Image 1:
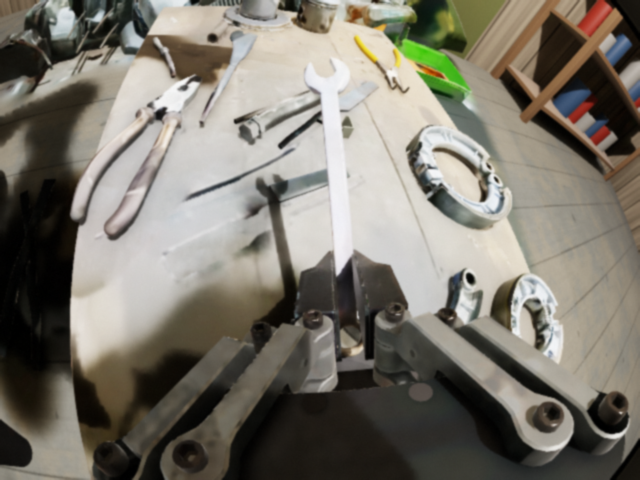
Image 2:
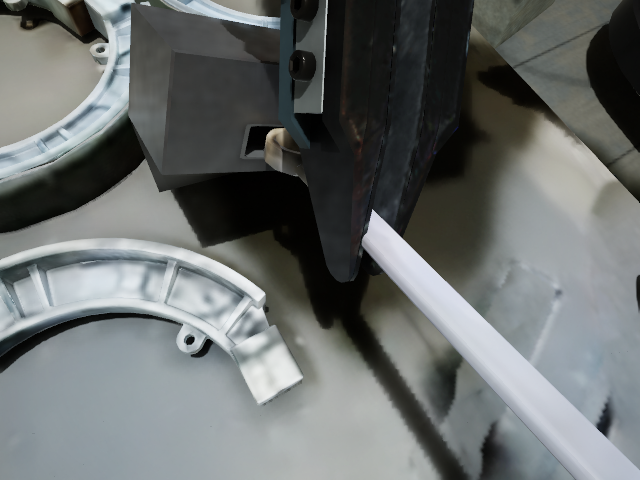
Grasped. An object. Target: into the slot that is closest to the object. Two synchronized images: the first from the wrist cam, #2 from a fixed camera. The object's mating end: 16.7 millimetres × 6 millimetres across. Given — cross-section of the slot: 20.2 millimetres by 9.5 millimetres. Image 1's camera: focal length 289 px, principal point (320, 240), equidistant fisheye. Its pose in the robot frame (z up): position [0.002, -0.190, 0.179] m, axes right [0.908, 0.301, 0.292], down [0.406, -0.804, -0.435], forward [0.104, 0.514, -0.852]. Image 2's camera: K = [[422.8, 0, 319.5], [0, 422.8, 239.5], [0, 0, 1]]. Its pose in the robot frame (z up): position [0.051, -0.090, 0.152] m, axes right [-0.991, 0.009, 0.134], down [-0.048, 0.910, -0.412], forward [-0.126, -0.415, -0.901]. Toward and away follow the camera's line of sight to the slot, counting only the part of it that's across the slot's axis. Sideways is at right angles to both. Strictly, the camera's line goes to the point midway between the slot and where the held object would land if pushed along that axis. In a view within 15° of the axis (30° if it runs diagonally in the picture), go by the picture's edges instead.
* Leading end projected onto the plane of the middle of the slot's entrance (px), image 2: (281, 136)
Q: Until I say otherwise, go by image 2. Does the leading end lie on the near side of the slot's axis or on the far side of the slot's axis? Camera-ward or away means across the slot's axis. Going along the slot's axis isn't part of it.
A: Near side
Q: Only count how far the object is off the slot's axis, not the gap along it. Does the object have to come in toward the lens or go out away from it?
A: out
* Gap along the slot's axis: 0.0003 m
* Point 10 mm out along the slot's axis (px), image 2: (296, 160)
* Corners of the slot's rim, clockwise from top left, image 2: (250, 125), (313, 127), (305, 156), (243, 157)
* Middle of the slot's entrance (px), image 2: (279, 142)
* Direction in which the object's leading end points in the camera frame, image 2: [-0.51, -0.62, 0.60]
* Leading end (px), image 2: (281, 136)
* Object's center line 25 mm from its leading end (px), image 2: (328, 185)
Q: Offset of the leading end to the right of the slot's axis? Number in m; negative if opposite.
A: 0.0015
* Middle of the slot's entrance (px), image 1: (348, 354)
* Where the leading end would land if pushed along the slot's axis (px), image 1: (348, 355)
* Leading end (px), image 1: (348, 354)
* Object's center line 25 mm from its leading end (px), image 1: (345, 300)
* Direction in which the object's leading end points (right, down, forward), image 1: [0.06, 1.00, -0.07]
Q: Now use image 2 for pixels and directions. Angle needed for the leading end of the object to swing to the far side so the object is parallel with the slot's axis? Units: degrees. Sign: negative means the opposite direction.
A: -1
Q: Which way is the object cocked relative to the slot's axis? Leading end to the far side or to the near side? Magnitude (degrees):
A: 1° to the far side
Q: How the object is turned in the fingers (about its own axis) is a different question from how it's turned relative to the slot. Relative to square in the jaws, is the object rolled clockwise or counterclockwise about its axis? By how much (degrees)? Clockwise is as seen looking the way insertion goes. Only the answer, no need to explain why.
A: 4° counterclockwise
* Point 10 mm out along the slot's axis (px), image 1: (347, 333)
